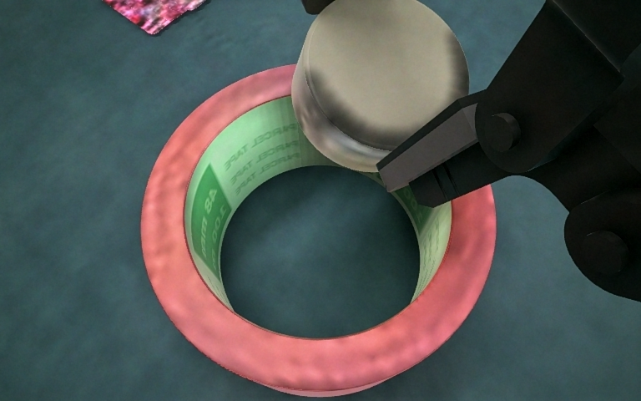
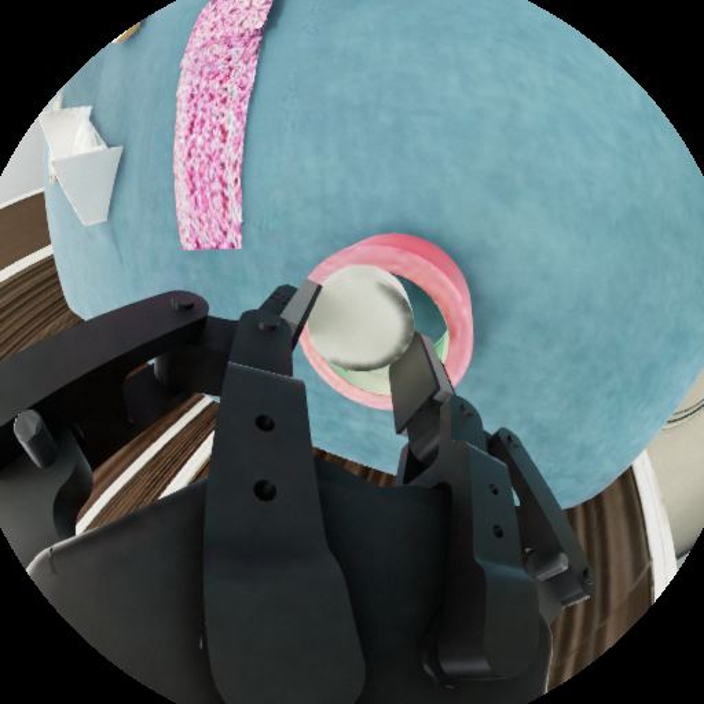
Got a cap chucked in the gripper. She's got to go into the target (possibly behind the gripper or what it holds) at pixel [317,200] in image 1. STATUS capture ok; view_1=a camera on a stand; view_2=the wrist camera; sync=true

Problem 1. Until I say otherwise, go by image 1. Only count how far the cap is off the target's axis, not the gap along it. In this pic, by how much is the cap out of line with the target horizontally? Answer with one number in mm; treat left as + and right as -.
-11.7 mm
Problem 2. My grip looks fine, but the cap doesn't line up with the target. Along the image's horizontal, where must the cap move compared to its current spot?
To the left of it.
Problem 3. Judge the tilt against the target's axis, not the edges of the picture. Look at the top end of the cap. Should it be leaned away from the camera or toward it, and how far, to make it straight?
Away from the camera, 11 degrees
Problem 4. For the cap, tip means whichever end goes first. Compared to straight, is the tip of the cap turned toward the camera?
No
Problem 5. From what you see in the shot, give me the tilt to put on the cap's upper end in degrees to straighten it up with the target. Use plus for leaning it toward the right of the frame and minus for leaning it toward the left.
-14°
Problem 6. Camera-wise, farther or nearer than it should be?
Farther
